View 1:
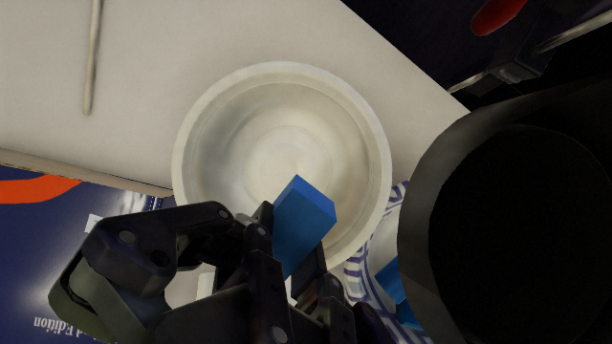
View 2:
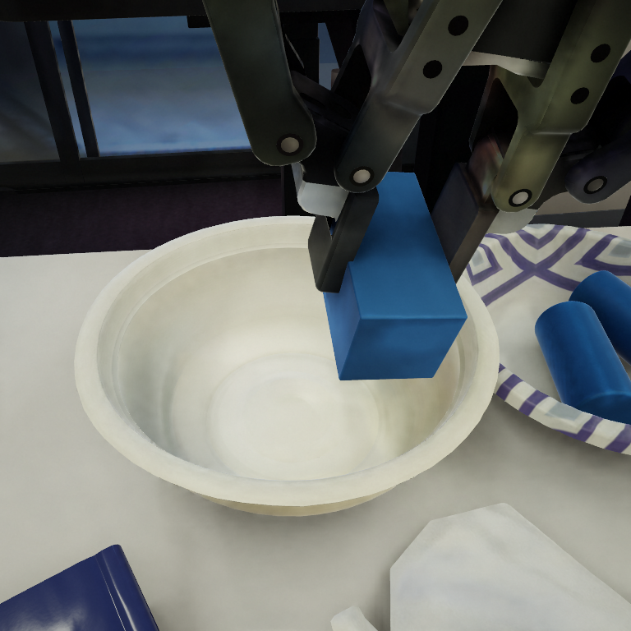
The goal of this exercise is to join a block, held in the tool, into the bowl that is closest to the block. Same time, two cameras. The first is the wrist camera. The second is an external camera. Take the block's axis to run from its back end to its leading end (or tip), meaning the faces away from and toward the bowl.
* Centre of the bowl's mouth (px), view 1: (281, 171)
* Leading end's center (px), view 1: (285, 223)
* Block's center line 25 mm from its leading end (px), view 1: (281, 241)
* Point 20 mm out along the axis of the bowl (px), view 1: (279, 172)
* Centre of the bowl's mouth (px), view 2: (289, 322)
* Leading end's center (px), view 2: (368, 302)
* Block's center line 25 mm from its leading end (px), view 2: (387, 247)
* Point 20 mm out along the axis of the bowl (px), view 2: (289, 279)
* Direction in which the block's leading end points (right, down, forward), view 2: [-0.16, 0.62, 0.77]
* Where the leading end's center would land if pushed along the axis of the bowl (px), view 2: (362, 358)
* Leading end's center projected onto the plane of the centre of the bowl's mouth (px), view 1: (287, 217)
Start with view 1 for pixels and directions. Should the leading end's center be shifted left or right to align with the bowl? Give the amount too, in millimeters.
Left, 4.2 mm
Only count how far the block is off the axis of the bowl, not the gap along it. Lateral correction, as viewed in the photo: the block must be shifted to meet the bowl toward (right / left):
Left
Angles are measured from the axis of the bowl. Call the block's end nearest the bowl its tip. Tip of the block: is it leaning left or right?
Right.
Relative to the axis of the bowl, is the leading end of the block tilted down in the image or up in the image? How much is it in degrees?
Up, 13.0 degrees
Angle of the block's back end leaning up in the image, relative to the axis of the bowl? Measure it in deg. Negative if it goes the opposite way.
-13.0
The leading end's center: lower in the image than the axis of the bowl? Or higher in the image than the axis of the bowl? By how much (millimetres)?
Lower, 32.1 mm
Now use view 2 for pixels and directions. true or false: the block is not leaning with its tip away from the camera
false
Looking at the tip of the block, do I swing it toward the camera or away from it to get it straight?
Toward
